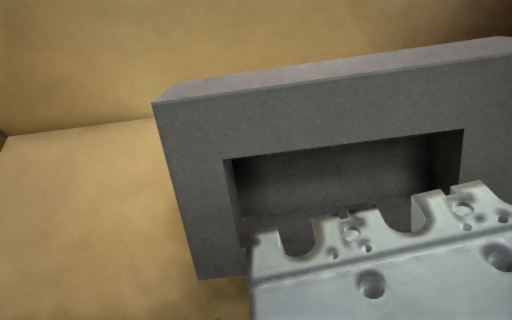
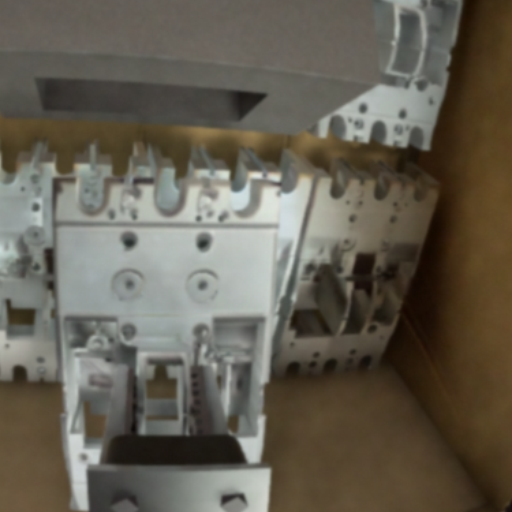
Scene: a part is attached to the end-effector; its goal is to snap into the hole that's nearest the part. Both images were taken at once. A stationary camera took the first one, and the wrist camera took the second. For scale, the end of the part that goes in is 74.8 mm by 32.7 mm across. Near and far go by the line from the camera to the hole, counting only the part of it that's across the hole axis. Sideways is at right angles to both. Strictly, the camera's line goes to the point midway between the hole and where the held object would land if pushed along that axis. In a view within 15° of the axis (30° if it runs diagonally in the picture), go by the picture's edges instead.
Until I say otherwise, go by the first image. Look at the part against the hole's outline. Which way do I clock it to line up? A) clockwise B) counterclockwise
A
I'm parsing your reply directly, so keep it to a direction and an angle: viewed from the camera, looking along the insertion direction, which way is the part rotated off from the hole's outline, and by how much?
counterclockwise 7°
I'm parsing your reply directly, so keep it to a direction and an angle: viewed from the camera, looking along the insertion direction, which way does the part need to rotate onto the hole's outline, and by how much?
clockwise 7°
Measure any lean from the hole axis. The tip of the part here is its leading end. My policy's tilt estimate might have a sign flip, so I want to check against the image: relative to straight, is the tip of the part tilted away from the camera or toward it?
The tip is tilted toward the camera.
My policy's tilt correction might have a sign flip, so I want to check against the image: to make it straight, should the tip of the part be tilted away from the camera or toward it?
The tip should be tilted away from the camera.
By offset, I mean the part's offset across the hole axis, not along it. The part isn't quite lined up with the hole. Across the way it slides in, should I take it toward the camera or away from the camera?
toward
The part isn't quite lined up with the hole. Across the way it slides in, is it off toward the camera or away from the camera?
away
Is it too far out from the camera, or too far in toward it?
Too far out from the camera, 4.4 mm.
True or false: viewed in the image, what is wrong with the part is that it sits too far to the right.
True
